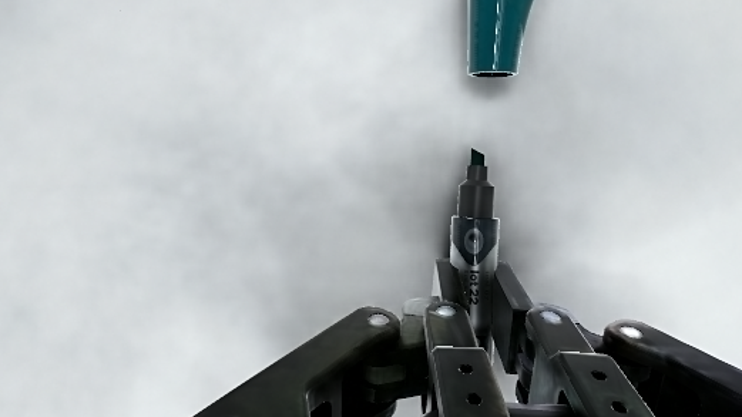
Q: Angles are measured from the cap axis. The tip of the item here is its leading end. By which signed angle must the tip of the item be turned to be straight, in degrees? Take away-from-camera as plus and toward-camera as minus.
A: -8°
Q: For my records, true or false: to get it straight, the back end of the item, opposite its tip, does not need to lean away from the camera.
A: False
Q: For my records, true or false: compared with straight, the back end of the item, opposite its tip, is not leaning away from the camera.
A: True
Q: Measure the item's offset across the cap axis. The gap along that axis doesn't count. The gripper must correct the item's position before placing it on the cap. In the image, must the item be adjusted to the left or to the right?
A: To the right
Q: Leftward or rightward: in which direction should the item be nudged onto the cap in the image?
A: Rightward
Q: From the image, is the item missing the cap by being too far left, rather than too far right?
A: Yes
